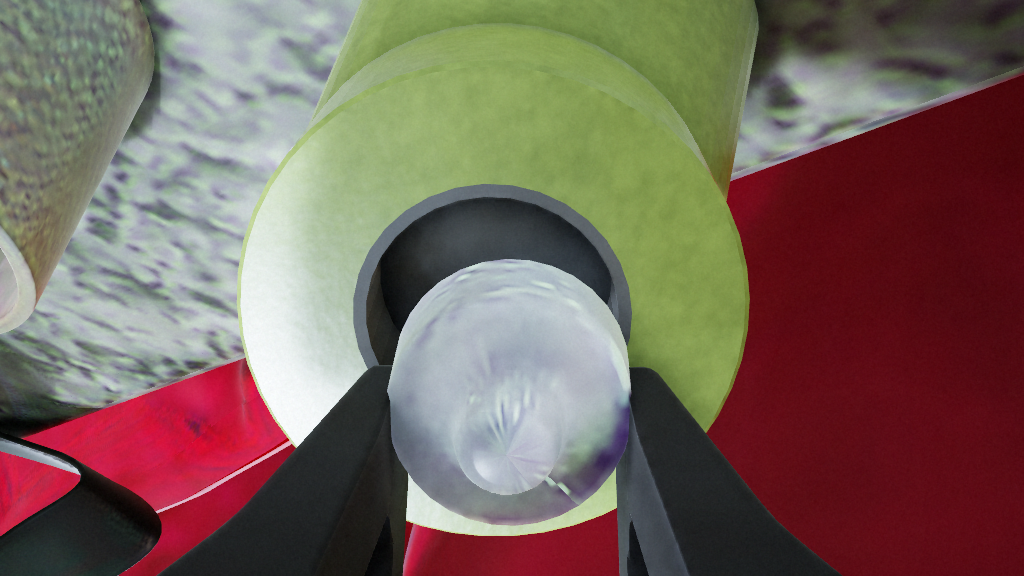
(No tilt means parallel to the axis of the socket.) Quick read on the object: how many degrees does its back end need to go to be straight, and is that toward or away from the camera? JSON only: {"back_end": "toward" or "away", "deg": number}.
{"back_end": "away", "deg": 4.7}

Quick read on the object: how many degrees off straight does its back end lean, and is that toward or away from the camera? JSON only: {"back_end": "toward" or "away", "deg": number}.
{"back_end": "toward", "deg": 4.7}

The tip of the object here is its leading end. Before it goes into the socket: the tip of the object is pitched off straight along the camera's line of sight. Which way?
Away from the lens

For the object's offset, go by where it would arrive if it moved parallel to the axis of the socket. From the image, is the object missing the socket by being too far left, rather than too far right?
No
